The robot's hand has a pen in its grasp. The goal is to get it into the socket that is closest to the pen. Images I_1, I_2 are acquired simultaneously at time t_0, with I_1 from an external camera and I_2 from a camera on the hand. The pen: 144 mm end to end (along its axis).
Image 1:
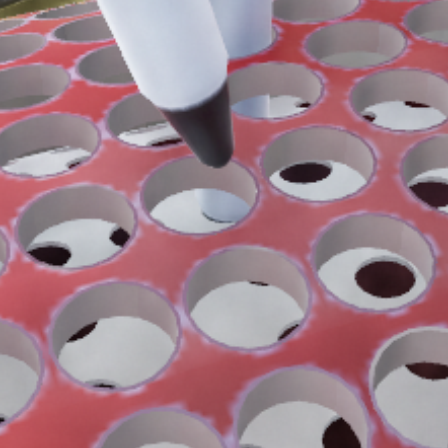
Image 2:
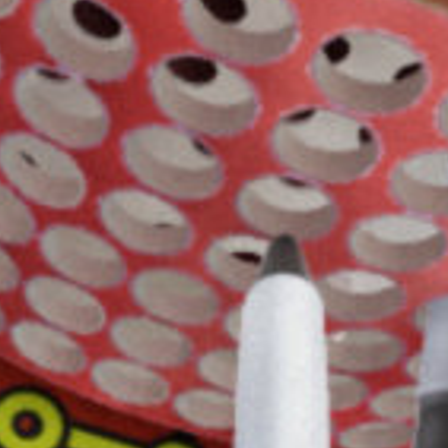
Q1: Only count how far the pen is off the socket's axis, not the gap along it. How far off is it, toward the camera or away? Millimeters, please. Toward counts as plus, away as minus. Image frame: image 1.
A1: -2.0 mm
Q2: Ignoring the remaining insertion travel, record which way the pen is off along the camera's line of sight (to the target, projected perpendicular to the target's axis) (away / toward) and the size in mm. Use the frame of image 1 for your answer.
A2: Away, 2.0 mm
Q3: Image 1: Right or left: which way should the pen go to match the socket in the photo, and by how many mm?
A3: Left, 2.3 mm
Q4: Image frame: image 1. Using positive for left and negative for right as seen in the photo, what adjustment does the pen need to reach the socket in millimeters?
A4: +2.3 mm
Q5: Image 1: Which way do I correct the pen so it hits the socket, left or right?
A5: left
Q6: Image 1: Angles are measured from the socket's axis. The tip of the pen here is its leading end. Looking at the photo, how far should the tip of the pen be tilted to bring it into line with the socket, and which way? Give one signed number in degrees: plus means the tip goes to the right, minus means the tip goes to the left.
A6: -16°
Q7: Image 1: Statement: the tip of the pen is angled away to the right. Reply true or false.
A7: true
